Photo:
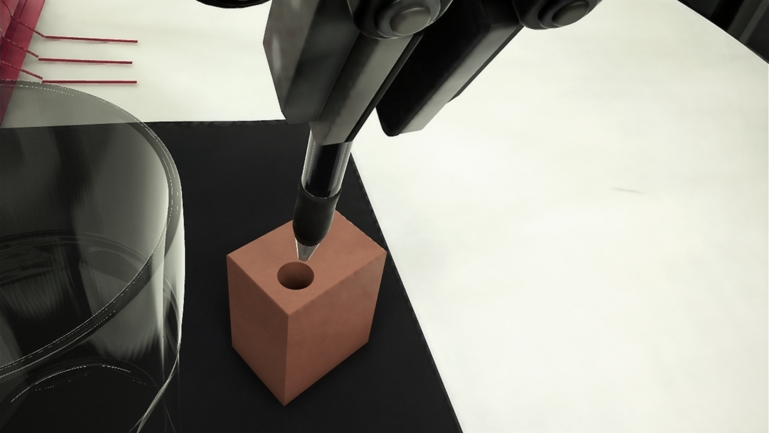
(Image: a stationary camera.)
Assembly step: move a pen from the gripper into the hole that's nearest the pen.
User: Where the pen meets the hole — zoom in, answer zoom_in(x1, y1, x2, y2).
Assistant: zoom_in(220, 130, 420, 330)
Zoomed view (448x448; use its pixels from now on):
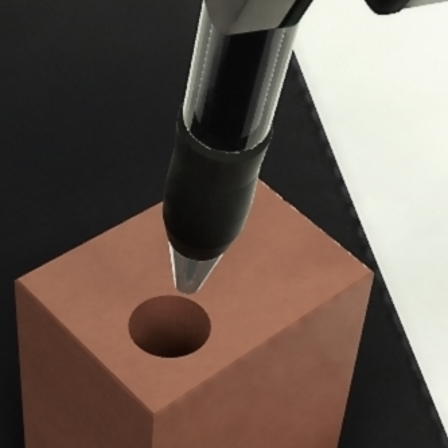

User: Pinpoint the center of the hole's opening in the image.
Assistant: [169, 325]

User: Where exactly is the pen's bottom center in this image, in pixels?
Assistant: [187, 283]

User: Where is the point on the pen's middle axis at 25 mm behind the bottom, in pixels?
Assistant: [210, 186]

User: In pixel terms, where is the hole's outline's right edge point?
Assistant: [211, 327]

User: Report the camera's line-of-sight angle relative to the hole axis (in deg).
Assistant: 40.6

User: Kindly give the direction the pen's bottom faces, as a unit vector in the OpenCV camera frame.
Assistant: [-0.23, 0.53, 0.82]

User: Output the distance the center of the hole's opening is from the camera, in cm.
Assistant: 19.0 cm

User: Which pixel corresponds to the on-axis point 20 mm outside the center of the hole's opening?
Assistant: [175, 229]

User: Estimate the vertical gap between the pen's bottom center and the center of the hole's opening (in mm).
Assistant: 14.6

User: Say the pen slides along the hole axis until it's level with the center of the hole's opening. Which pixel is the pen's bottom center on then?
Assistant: [182, 352]

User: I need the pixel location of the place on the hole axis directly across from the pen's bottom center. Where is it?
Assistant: [173, 256]

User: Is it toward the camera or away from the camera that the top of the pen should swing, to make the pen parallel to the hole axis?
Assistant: away

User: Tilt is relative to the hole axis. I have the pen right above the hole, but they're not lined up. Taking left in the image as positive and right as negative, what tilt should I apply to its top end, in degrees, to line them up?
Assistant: 4.4°

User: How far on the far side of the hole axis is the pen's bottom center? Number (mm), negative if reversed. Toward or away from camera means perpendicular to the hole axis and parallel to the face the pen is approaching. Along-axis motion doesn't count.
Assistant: -4.9

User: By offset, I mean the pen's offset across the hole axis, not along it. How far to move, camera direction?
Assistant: 4.9 mm away from the camera.
